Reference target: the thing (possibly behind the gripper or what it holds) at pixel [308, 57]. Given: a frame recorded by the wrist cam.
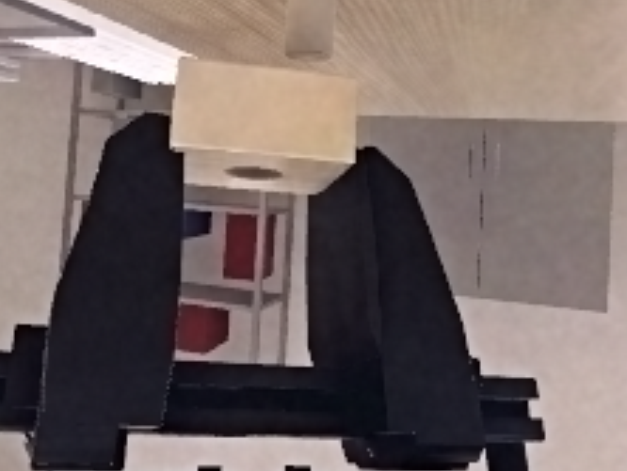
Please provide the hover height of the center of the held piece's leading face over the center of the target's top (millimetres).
7.6 mm

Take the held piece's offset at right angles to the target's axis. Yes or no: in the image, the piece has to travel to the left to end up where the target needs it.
No

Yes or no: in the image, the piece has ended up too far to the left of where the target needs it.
Yes

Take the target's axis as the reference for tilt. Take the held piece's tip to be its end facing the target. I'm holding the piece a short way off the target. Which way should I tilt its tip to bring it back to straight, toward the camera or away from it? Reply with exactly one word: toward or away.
toward

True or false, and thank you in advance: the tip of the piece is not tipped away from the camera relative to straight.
False

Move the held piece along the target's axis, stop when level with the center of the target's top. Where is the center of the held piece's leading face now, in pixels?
(261, 52)

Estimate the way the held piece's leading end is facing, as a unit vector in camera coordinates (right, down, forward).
[0.06, -0.97, 0.25]

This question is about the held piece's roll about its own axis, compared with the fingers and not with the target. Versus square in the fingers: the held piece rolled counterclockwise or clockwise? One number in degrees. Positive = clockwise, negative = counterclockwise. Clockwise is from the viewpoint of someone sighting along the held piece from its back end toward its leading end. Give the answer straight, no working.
-10

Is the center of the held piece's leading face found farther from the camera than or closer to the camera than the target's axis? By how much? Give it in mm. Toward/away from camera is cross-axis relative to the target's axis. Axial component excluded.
Can't tell exactly from this view: somewhere between 13.0 mm closer and 1.0 mm closer. A closer look or another angle would help.

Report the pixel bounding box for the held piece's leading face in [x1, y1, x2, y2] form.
[174, 54, 361, 124]

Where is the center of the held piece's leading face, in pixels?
(258, 93)
